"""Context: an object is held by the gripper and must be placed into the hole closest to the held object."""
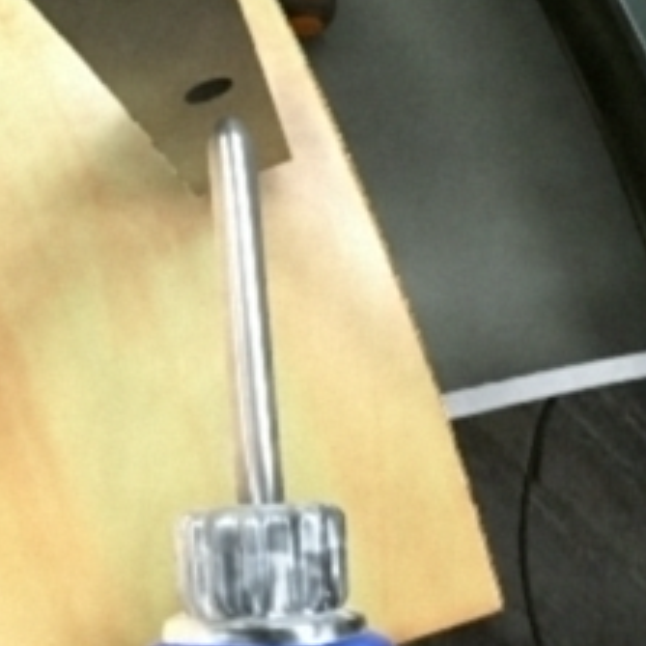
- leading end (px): (228, 120)
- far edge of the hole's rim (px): (212, 99)
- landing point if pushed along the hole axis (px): (208, 82)
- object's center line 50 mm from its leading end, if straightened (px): (371, 431)
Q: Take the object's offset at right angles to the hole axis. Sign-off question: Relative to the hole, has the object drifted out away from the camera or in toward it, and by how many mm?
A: In toward the camera, 3.0 mm
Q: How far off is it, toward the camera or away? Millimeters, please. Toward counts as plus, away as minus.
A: +3.0 mm
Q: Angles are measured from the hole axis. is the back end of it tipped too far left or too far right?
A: left
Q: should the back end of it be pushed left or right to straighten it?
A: right
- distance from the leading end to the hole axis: 3.0 mm
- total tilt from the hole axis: 19 degrees
